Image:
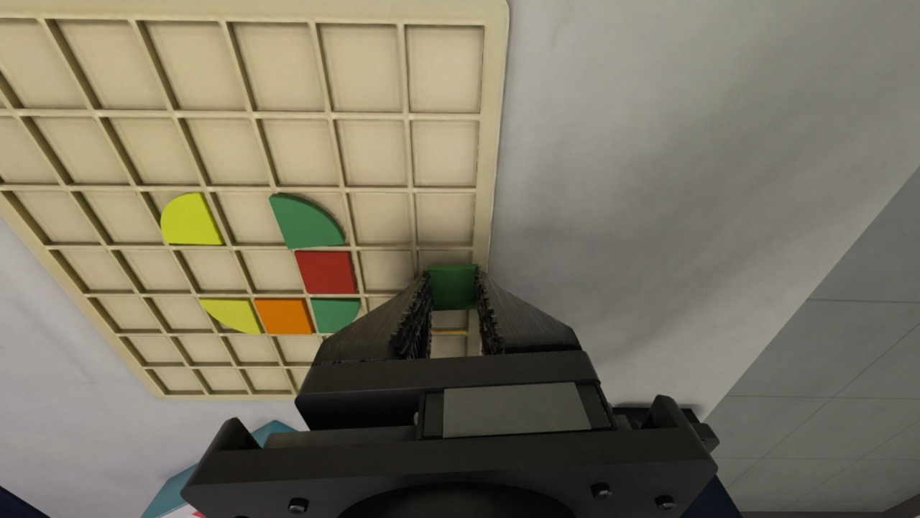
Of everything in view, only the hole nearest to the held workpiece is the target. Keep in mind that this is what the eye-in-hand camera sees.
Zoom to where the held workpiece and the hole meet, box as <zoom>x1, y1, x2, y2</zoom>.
<zoom>410, 210, 540, 340</zoom>
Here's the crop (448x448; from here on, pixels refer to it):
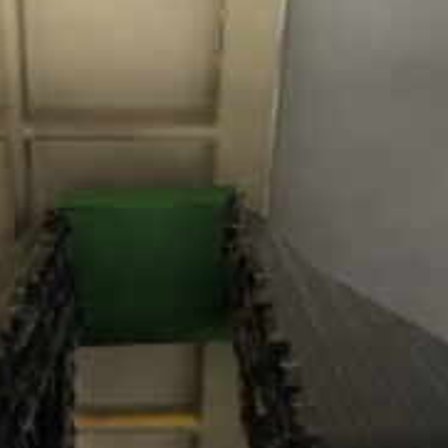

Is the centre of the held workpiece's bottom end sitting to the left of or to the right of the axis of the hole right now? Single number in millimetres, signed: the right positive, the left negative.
4.7

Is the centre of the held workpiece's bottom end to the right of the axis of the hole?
yes

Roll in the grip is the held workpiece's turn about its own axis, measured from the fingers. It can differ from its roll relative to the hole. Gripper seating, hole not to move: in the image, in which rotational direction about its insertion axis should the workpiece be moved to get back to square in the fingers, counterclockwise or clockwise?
Counterclockwise

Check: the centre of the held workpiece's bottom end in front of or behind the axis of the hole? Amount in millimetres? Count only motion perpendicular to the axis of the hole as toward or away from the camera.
behind, 4.9 mm

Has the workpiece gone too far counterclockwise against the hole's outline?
Yes
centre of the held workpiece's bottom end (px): (151, 259)
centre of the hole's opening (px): (121, 218)
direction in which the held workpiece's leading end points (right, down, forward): [-0.02, -0.53, 0.85]
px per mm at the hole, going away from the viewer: 5.4
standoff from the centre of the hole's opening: 3.3 mm
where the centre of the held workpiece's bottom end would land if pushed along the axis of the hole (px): (151, 245)
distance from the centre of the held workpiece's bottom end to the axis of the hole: 6.7 mm
